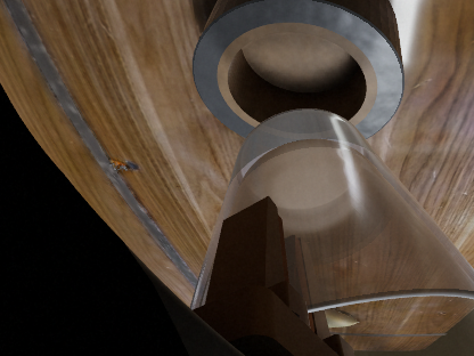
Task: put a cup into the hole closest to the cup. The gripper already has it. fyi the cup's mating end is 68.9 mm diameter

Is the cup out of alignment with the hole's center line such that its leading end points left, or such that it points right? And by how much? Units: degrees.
10 degrees left

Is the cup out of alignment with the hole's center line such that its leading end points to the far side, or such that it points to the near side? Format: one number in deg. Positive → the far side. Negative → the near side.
20

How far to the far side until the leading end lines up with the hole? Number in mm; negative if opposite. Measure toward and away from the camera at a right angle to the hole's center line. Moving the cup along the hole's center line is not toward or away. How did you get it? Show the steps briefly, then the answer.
Leading end at (302, 163), hole at (296, 88)
Gap along the axis ≈ 40.0 mm
Pushed straight in, it lands at (310, 100)
Its miss has a component of 9.3 px to the far side
Scale that way ≈ 1.37 px/mm
Offset = 9.3 / 1.37 = 6.8 mm
So: -6.8

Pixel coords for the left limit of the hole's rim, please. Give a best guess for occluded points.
(227, 79)

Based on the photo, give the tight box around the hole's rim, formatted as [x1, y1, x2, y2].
[227, 32, 366, 133]
